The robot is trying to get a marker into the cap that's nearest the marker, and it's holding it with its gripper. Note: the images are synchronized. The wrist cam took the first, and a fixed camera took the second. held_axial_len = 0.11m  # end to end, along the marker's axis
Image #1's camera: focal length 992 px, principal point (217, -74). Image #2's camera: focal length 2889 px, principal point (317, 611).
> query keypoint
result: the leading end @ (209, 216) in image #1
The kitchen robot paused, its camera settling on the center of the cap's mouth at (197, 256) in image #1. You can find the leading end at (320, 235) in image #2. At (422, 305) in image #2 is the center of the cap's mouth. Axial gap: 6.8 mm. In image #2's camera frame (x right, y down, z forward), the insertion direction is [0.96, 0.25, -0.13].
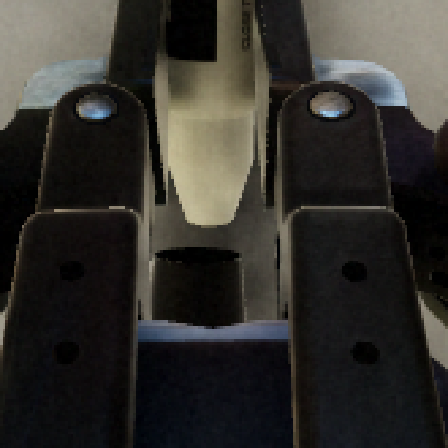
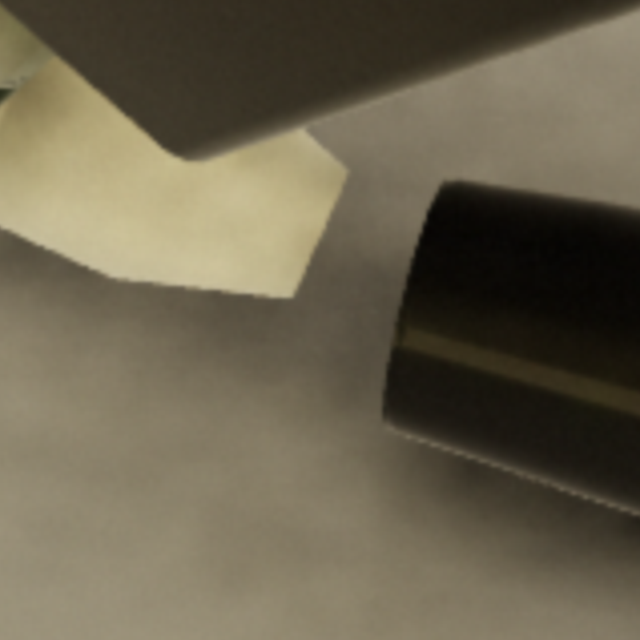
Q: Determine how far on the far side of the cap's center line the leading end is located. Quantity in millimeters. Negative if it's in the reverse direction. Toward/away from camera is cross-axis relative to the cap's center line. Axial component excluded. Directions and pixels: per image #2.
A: 0.4
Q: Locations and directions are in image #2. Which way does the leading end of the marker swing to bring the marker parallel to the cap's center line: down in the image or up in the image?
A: up
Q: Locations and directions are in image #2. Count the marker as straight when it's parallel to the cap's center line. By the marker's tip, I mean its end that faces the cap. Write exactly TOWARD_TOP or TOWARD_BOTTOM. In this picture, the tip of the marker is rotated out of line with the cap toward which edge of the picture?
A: TOWARD_BOTTOM
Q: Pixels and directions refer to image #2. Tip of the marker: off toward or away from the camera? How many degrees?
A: Away, 9°
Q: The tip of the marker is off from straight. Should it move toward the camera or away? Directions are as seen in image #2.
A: toward
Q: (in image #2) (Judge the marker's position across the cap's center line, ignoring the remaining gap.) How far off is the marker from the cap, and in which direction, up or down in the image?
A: 2.5 mm up
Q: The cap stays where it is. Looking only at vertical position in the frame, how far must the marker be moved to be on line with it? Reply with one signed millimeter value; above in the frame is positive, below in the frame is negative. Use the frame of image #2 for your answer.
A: -2.5 mm
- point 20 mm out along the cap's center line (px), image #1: (199, 135)
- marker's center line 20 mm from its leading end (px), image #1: (210, 100)
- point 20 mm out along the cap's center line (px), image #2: (93, 223)
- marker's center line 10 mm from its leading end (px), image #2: (162, 163)
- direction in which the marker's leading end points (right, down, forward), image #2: [0.91, 0.41, 0.05]
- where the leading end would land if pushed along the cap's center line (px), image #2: (433, 263)
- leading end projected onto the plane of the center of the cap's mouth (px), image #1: (208, 258)
